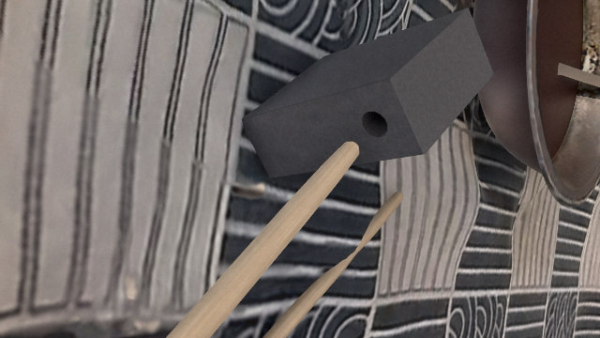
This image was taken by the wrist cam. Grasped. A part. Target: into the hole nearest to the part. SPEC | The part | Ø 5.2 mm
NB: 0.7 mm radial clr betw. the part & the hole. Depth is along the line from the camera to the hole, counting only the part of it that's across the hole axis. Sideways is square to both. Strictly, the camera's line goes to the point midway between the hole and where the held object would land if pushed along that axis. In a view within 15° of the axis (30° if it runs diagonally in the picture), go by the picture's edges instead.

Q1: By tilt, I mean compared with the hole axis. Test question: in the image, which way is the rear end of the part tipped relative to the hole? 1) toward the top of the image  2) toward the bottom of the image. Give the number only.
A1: 2

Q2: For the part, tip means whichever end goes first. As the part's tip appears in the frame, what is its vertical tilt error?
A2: Tip tilted up

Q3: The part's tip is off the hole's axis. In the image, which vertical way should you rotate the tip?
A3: Down
